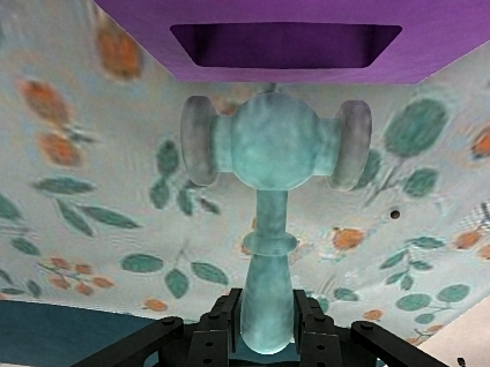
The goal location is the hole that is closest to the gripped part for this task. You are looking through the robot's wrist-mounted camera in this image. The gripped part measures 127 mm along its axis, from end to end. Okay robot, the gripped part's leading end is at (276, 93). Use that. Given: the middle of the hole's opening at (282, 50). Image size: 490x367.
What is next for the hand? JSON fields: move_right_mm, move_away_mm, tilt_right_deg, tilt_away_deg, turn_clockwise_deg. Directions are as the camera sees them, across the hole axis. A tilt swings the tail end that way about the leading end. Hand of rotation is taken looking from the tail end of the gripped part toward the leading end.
{"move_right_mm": 1.7, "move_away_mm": -4.0, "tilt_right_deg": 0, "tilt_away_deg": -1, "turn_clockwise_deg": 0}
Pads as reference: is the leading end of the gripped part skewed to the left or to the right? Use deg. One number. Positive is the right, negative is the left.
2
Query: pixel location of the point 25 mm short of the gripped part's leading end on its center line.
(273, 162)
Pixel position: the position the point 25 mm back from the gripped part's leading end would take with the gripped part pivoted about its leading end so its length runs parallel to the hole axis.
(273, 162)
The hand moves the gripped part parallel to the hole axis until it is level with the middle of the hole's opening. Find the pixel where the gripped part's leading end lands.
(277, 54)
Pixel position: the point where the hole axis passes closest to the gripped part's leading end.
(280, 90)
